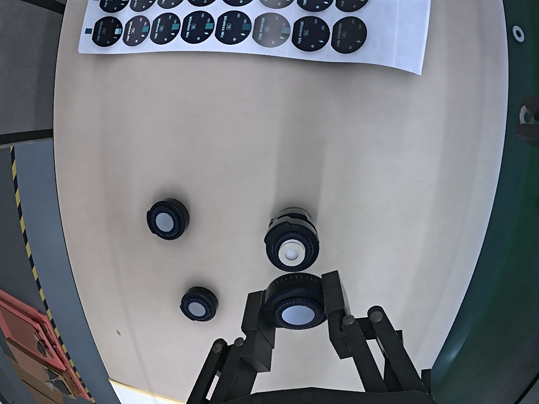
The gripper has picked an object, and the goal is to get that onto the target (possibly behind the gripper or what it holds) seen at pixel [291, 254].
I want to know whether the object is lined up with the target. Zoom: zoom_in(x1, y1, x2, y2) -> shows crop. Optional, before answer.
zoom_in(230, 230, 350, 350)
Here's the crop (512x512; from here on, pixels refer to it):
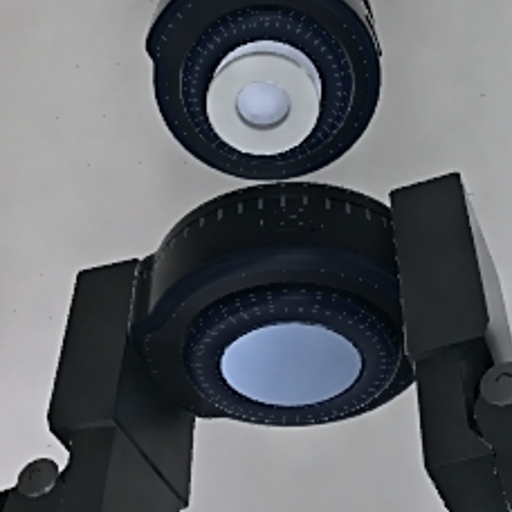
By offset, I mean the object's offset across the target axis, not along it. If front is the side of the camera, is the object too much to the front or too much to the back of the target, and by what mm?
Too much to the back, 7.2 mm.
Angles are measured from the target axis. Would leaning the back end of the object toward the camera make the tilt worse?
No
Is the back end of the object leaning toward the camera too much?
No
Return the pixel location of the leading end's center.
(283,278)
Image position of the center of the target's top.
(262,106)
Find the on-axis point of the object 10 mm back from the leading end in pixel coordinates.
(282,351)
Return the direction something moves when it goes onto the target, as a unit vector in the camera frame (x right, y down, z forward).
[0.10, -0.26, 0.96]
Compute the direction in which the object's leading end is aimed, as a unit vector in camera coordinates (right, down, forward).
[0.08, -0.49, 0.87]
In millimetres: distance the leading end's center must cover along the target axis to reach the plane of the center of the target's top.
27.2 mm
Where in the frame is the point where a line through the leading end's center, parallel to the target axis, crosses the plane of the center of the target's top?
(285,157)
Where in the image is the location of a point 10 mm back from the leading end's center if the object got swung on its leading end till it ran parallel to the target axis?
(282,334)
